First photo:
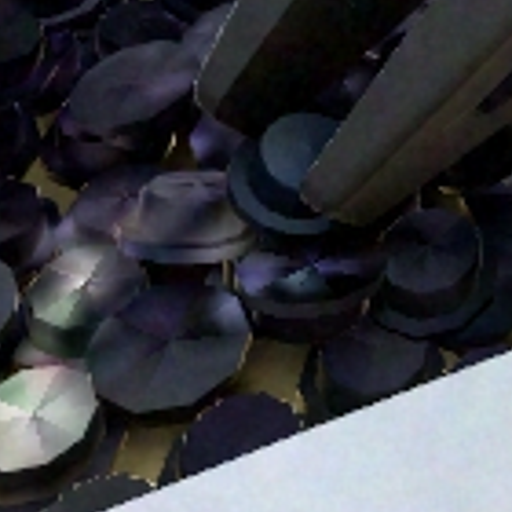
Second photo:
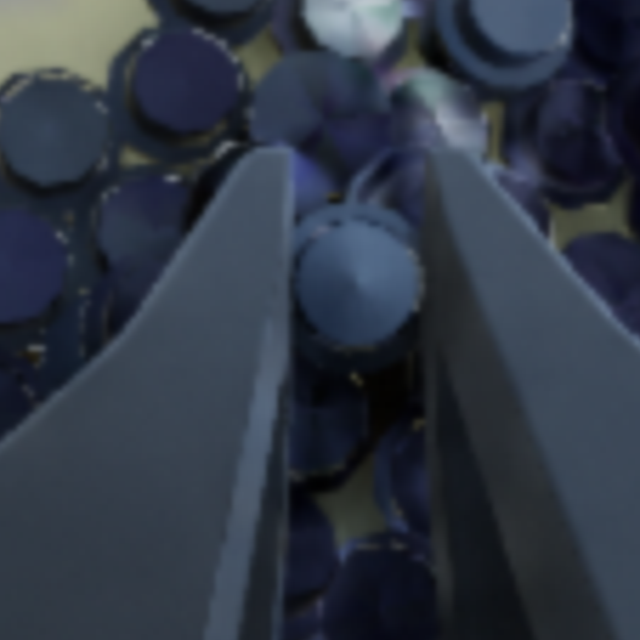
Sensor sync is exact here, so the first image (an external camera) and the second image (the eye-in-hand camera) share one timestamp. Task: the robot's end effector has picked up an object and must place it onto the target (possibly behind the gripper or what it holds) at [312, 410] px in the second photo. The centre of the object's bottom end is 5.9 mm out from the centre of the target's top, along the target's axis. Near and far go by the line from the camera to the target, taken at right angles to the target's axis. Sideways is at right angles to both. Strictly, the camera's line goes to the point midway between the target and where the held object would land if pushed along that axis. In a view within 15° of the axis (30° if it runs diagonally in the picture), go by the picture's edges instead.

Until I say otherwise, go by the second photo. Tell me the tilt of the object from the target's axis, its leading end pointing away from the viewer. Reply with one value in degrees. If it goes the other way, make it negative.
+14
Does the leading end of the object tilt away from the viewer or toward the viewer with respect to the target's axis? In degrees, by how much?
Away, 14°
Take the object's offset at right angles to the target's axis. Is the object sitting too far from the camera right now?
Yes
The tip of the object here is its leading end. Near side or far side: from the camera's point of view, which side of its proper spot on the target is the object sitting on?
Far side
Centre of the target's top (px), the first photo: (372, 185)
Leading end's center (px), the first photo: (296, 184)
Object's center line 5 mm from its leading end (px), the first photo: (311, 150)
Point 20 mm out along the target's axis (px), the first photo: (386, 34)
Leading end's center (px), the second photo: (354, 287)
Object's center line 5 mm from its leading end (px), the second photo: (356, 283)
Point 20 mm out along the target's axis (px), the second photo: (383, 384)
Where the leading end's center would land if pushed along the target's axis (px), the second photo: (334, 299)
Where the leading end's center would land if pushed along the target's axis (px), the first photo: (294, 228)
